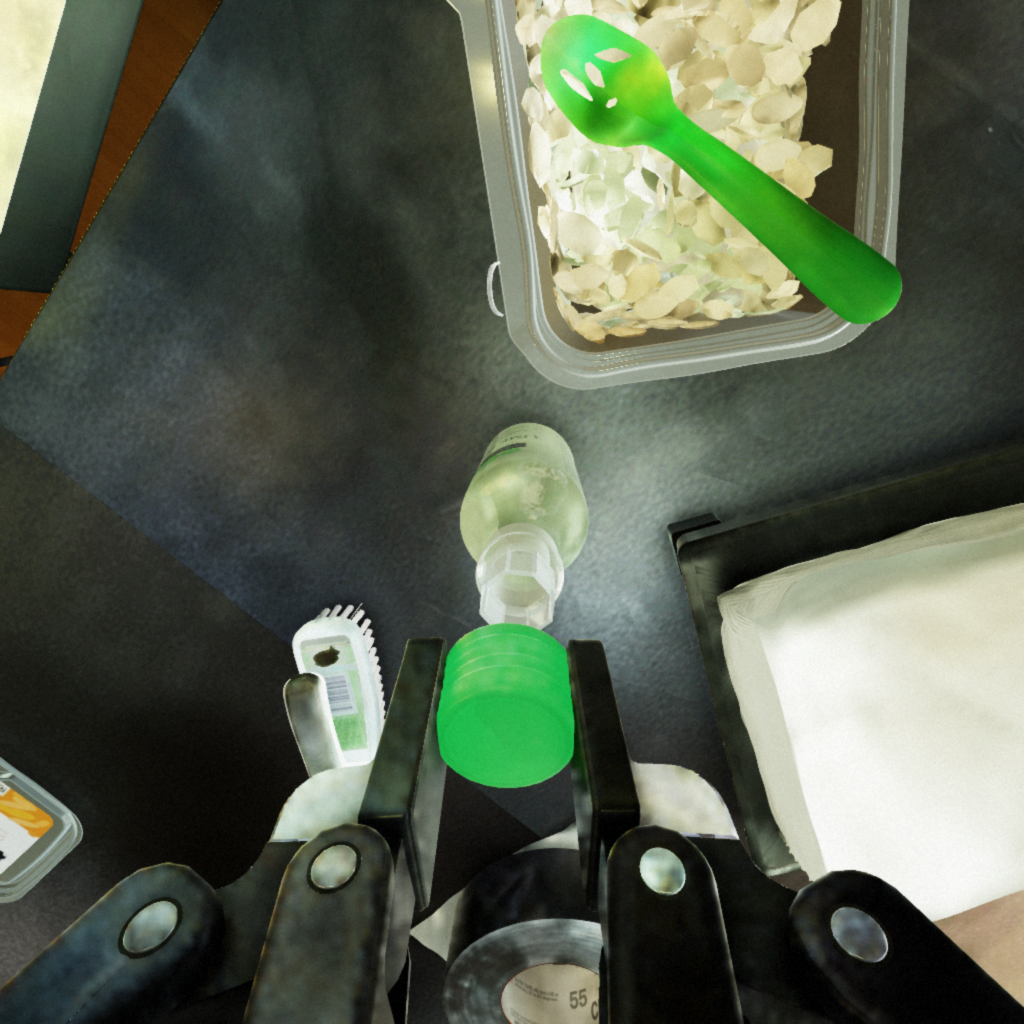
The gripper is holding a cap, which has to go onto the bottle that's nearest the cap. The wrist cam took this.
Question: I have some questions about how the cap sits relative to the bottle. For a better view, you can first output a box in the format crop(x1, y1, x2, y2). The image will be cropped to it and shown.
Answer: crop(340, 500, 660, 820)
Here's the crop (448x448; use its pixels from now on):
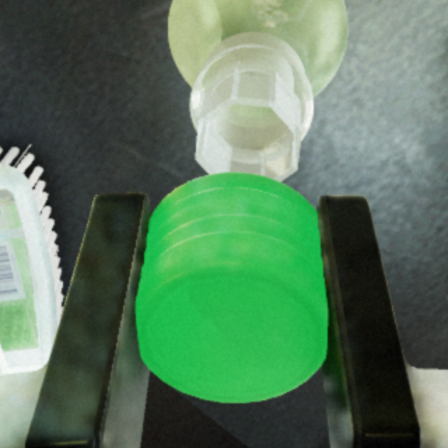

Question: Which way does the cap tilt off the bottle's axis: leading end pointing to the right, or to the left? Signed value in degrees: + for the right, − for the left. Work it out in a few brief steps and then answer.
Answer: Leading end at [236, 236]
10 mm back along its center line: [233, 290]
If it were straight, that would be at [232, 280]
The difference has a component of 1.8 px to the right
At about 7.69 px/mm, that's 1.8 / 7.69 = 0.2 mm
Its rear end leans asin(0.2 / 10) = 1° that way, so its leading end points to the left
Answer: -1

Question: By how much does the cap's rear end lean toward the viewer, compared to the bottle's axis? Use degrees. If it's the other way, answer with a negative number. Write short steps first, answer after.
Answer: If it were straight, the cap would be seen about 34° from end-on
It's seen about 42° from end-on
Its rear end leans 42 - 34 = 8° away from the viewer, so its leading end points toward the viewer
Answer: -8

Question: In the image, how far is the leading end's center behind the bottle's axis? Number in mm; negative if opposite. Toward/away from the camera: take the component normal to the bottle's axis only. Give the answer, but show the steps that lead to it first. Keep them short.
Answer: Leading end at [236, 236], bottle at [248, 145]
Gap along the axis ≈ 31.2 mm
Pushed straight on, it lands at [245, 137]
Its miss has a component of 8.2 px toward the viewer
Scale that way ≈ 4.97 px/mm
Offset = 8.2 / 4.97 = 1.6 mm
Answer: -1.6
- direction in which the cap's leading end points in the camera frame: [0.03, -0.44, 0.90]
